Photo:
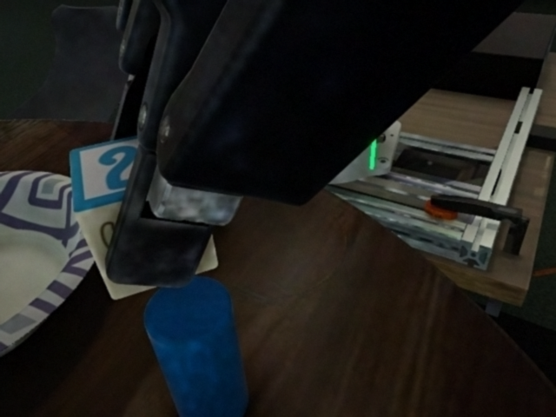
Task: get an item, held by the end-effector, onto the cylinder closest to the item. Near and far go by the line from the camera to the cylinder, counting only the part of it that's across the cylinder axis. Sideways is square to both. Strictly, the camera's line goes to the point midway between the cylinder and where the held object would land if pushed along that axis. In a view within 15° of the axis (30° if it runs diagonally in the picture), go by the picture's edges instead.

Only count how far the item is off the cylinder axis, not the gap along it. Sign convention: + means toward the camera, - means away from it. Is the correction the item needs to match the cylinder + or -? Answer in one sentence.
The correction is +.
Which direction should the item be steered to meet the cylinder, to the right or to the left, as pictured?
It should be steered to the right.
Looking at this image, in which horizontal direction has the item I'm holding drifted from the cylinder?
To the left.
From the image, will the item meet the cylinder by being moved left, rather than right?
No
